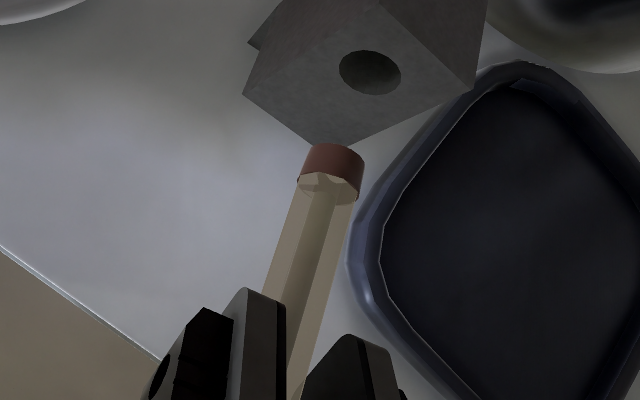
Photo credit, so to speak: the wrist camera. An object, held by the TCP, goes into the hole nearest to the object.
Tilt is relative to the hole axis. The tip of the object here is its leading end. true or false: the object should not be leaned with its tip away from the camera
false

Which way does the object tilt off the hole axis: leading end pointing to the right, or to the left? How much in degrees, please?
Right, 1°

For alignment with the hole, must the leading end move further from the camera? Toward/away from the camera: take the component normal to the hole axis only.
Yes

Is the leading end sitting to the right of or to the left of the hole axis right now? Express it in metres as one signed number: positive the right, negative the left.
-0.0017

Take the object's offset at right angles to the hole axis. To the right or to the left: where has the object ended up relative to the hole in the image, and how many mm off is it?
To the left, 1.7 mm
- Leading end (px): [338, 152]
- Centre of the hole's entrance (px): [369, 73]
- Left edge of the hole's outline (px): [338, 64]
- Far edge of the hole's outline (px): [363, 93]
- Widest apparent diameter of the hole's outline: 64 px
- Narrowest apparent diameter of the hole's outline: 44 px
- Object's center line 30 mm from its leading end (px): [297, 286]
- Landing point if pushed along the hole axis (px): [364, 63]
